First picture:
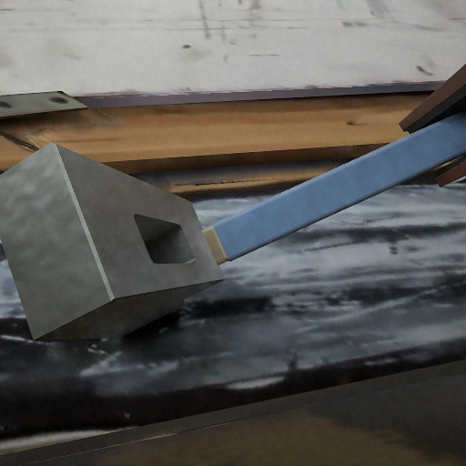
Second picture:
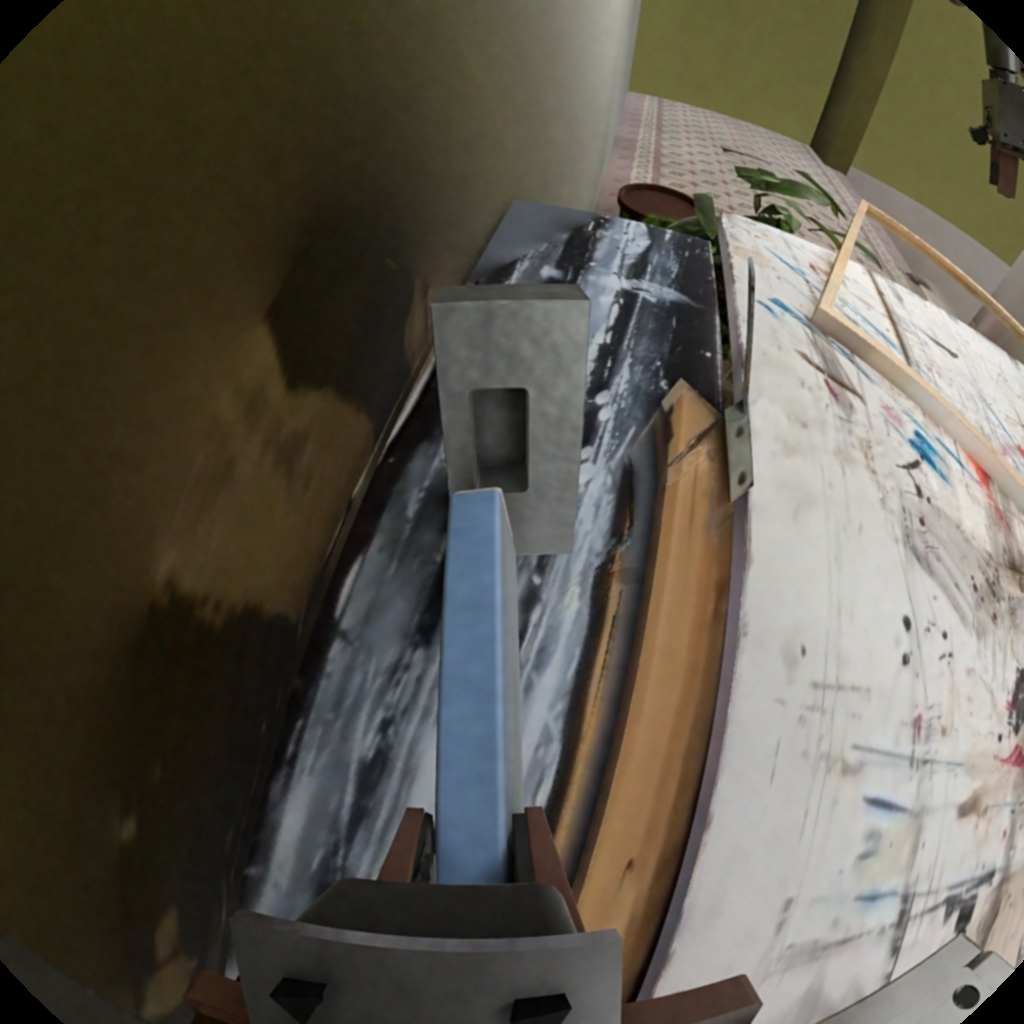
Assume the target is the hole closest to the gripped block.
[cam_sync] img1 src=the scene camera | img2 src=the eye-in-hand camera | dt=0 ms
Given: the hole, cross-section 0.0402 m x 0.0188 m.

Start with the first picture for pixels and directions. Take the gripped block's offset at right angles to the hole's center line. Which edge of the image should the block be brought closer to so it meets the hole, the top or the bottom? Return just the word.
top
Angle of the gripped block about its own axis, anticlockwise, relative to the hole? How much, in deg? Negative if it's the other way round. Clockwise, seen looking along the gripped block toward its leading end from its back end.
+7.3
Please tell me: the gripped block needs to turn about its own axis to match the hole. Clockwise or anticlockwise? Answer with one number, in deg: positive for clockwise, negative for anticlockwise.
+7.3
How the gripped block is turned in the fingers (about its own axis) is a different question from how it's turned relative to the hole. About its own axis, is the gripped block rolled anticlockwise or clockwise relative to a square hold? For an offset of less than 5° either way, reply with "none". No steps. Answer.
Anticlockwise
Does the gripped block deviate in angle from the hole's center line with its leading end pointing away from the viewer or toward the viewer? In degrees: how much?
13.1° toward
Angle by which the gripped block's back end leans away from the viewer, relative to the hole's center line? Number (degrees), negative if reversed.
+13.1
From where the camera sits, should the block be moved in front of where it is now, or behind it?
in front
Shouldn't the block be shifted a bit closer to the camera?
Yes
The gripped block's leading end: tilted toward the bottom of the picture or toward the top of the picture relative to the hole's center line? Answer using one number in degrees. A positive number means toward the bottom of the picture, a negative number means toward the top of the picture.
-2.9
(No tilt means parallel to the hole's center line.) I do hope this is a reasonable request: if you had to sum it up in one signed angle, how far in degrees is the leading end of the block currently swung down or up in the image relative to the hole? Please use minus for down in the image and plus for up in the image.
+2.9°
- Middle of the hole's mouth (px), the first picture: [168, 241]
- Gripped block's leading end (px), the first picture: [211, 248]
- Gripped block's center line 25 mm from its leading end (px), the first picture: [263, 225]
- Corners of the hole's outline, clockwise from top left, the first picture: [131, 212], [180, 224], [197, 263], [152, 263]
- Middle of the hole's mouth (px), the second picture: [500, 443]
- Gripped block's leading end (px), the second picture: [485, 515]
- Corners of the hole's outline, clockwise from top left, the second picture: [468, 389], [529, 387], [528, 492], [475, 493]
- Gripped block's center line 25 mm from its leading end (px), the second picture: [484, 578]
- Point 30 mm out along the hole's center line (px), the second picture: [500, 498]
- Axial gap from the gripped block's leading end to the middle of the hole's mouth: 7.5 mm
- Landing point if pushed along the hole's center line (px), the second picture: [485, 502]
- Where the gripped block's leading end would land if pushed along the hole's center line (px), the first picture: [197, 256]
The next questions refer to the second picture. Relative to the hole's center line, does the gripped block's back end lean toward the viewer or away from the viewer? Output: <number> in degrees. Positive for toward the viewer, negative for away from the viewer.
-13.4
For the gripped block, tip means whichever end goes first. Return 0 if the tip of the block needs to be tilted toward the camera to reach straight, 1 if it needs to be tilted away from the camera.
1
